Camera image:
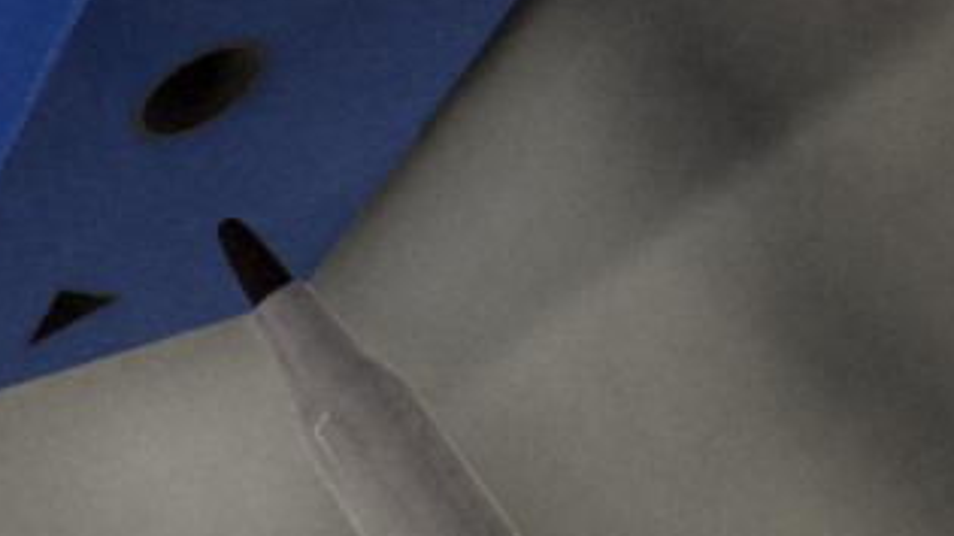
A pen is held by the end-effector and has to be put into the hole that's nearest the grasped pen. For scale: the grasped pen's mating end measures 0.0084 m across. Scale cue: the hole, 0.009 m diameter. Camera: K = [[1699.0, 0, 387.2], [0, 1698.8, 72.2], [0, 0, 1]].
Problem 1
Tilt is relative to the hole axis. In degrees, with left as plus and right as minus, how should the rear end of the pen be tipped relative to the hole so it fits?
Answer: +2°

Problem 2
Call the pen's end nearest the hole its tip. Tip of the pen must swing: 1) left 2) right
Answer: 2

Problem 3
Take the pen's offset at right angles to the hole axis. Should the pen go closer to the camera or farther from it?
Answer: Closer

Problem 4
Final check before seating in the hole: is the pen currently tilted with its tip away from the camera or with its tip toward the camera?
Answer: It is tilted with its tip 4° toward the camera.

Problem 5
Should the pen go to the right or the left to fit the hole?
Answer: It should go to the right.

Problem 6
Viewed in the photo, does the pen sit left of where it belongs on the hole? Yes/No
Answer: Yes

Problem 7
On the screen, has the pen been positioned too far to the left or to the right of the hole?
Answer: It has been positioned too far to the left.
